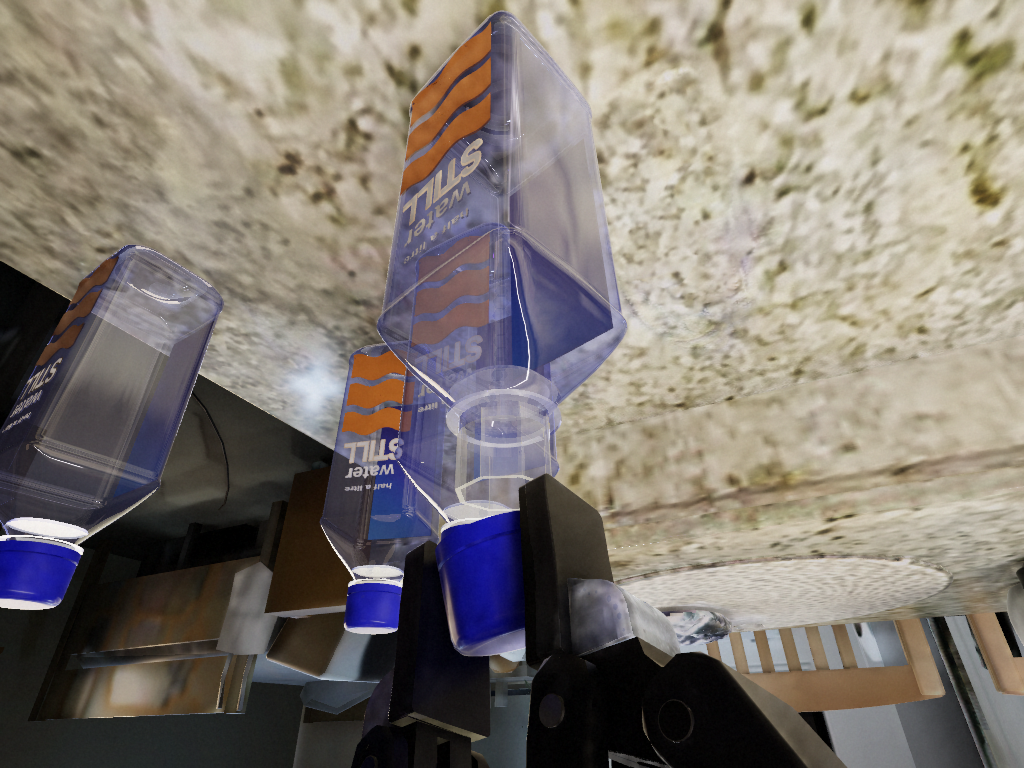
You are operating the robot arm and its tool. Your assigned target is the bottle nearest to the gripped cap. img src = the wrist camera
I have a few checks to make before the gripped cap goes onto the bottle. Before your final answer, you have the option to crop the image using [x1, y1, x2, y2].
[280, 380, 600, 700]
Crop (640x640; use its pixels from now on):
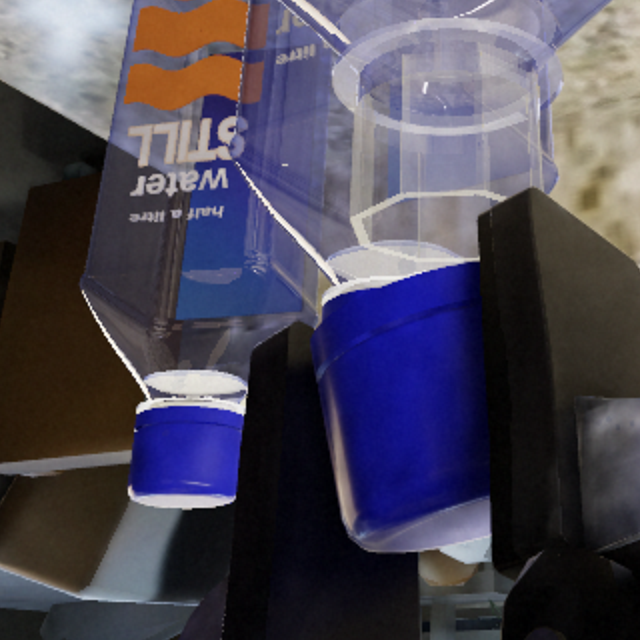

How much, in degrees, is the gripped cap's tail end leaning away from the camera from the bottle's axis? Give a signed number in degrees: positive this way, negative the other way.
-2

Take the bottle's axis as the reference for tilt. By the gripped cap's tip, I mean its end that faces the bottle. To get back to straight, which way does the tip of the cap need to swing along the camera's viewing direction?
Toward the camera

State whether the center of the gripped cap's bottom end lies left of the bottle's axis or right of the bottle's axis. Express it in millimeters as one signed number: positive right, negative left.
-1

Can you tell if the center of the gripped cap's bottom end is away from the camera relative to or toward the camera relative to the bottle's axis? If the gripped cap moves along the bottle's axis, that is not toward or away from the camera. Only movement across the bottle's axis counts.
toward

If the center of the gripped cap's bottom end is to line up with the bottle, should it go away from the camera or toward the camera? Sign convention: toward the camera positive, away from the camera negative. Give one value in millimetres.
-5
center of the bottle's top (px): [449, 228]
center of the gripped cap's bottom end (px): [443, 316]
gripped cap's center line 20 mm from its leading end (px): [485, 493]
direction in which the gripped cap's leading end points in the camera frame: [-0.24, -0.80, 0.55]
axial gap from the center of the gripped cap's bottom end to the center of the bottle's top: 13 mm
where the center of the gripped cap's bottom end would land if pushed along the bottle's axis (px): [442, 213]
